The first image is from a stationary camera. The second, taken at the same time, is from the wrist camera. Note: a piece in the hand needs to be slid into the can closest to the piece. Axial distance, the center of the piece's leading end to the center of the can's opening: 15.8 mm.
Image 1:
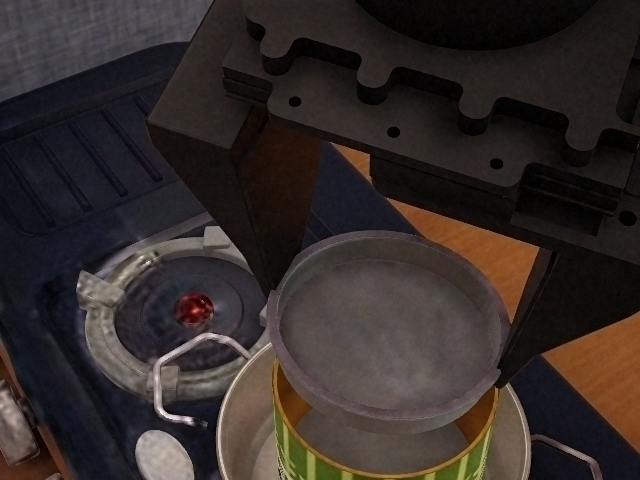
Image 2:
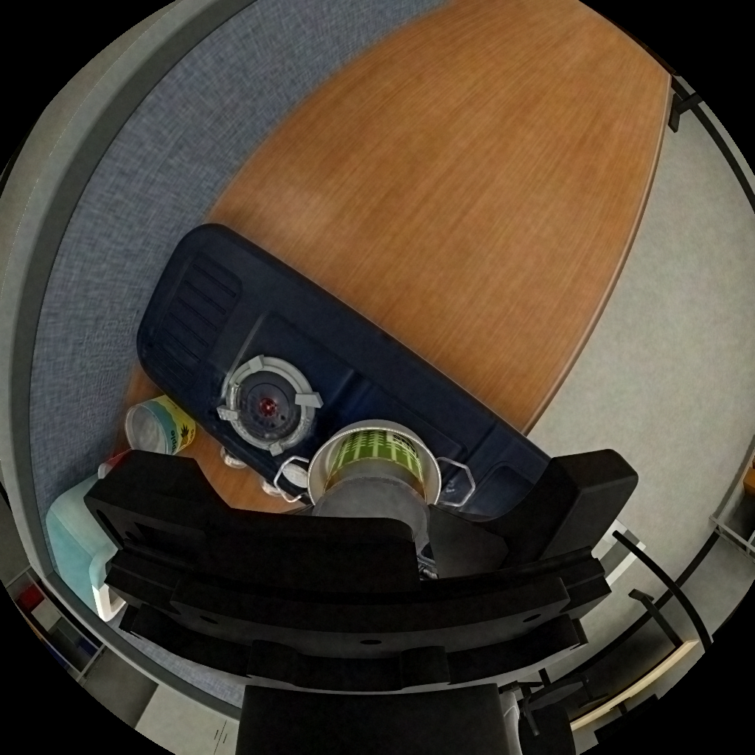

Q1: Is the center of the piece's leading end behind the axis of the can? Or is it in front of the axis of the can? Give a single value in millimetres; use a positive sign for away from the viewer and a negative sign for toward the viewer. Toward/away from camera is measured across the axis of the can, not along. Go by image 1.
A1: 0

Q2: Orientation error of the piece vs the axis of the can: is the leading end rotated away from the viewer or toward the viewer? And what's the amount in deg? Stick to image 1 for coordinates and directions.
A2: 2 degrees toward

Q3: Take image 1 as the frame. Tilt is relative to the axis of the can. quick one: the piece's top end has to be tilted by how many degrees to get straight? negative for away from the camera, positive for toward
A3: +2°

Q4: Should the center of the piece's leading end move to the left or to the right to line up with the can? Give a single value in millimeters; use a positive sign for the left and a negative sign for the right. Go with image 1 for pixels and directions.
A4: -1

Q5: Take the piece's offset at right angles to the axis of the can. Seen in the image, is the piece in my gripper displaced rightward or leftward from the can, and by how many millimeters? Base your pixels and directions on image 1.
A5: Leftward, 1 mm

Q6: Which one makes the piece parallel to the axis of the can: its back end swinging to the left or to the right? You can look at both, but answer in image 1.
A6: Left

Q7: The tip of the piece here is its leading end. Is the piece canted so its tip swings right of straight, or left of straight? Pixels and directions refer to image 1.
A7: Left

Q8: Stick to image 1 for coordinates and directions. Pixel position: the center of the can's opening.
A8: [385, 378]

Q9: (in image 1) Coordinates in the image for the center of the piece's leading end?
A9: [384, 342]

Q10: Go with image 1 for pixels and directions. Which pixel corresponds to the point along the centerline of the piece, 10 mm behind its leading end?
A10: [389, 318]

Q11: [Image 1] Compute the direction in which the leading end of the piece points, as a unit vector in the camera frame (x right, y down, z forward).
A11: [-0.08, 0.70, 0.71]

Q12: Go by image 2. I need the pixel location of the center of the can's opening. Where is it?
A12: [374, 503]

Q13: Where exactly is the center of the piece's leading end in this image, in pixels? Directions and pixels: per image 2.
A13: [371, 518]

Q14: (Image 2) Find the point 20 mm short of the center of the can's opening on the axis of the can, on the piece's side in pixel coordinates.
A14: [373, 523]

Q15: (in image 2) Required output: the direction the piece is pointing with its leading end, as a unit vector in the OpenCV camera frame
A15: [-0.03, -0.11, 0.99]

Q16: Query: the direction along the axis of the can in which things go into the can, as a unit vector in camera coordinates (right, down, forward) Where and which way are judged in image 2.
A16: [0.02, -0.17, 0.99]

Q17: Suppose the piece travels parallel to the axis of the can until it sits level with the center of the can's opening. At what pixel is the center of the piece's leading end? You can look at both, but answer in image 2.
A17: [372, 503]

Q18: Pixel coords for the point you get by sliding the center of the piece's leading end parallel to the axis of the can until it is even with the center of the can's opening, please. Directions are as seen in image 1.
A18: [381, 377]

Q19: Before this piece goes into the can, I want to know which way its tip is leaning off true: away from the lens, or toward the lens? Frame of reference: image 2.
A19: Away from the lens
